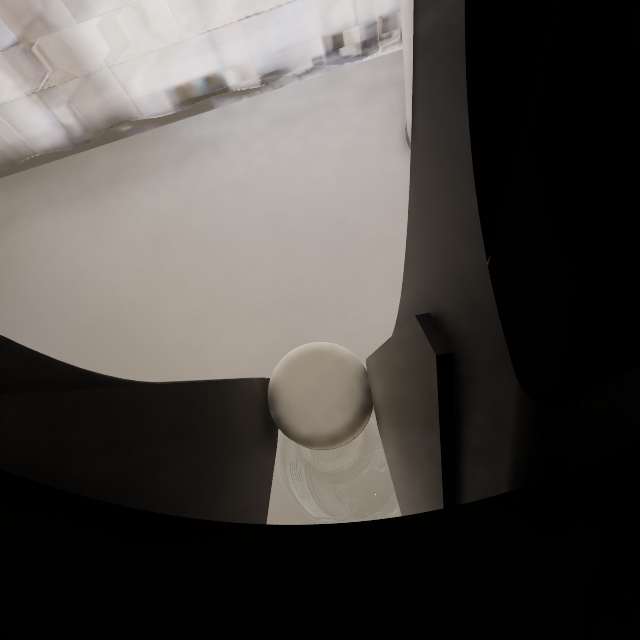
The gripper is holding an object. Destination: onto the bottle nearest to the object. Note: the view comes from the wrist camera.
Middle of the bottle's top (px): (327,433)
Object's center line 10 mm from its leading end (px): (318,392)

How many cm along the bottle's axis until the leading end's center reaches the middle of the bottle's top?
Hard to tell when looking along the axis: about 3.2 to 4.8 cm. A side view would help.
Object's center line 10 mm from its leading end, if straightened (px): (316,388)
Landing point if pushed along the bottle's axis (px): (342,421)

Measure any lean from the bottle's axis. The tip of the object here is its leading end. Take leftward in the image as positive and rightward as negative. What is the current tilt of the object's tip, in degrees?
4°

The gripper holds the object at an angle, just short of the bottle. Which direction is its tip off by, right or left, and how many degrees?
Left, 4 degrees

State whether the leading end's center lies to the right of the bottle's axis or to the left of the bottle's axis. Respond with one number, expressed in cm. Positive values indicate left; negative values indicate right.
-0.5

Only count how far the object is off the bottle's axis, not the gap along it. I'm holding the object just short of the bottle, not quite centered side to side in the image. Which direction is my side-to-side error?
Rightward.

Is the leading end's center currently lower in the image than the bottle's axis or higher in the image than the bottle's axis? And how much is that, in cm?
Higher, 0.4 cm

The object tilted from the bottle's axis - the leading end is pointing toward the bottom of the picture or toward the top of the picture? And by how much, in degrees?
Up, 6 degrees

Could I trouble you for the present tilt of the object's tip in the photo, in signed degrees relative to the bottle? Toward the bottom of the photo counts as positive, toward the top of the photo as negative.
-6°
